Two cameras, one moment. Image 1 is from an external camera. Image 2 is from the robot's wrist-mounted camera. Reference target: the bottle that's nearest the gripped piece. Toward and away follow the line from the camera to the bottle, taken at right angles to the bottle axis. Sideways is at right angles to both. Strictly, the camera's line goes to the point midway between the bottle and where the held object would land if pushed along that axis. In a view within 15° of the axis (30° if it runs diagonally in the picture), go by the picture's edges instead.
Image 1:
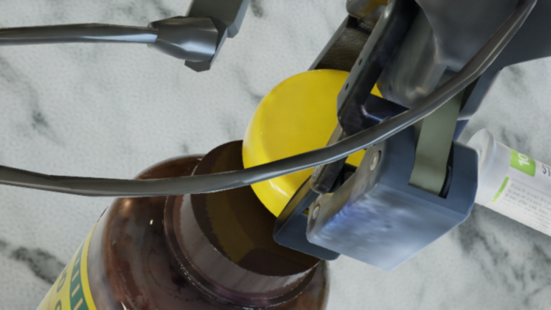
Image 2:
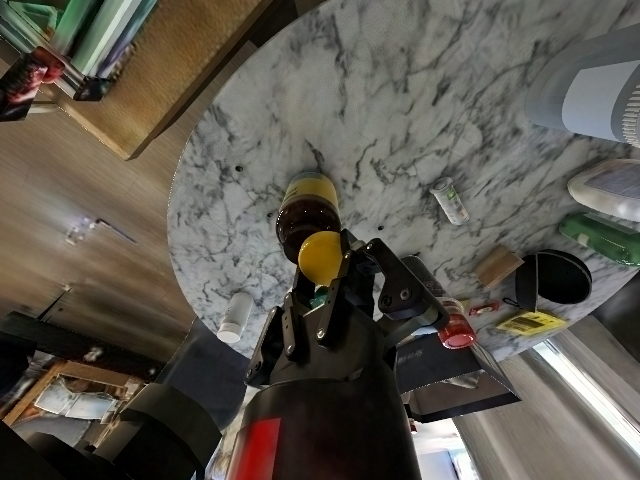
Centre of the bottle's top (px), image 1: (263, 206)
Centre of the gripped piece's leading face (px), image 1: (328, 163)
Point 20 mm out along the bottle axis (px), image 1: (288, 175)
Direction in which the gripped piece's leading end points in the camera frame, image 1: [-0.25, 0.53, 0.81]
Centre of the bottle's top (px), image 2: (306, 249)
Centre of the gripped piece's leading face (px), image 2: (328, 256)
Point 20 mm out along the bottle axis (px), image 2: (305, 262)
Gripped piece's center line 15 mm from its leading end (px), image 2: (326, 265)
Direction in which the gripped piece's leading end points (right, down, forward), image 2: [0.12, -0.48, 0.87]
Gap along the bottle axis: 12.0 mm
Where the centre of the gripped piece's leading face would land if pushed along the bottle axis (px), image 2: (327, 249)
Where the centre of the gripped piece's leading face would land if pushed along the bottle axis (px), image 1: (313, 182)
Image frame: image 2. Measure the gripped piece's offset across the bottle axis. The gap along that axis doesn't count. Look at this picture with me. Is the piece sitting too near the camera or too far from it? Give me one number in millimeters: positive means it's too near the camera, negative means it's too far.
+1.3 mm
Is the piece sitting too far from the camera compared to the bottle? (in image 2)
No
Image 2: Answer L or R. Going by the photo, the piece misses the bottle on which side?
R
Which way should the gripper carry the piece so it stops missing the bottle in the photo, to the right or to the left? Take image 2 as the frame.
It should carry it to the left.
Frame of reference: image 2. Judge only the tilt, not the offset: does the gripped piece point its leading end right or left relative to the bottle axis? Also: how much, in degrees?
Right, 6.9°
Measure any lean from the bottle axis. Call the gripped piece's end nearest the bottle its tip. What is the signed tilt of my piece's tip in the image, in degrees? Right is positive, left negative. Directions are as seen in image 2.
6.9°
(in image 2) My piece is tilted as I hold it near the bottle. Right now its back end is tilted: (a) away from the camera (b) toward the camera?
b
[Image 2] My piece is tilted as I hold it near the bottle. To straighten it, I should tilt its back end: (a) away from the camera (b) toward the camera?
a
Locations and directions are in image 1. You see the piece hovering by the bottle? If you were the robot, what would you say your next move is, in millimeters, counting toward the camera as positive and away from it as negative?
+20.6 mm
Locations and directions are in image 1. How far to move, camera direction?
20.6 mm toward the camera.
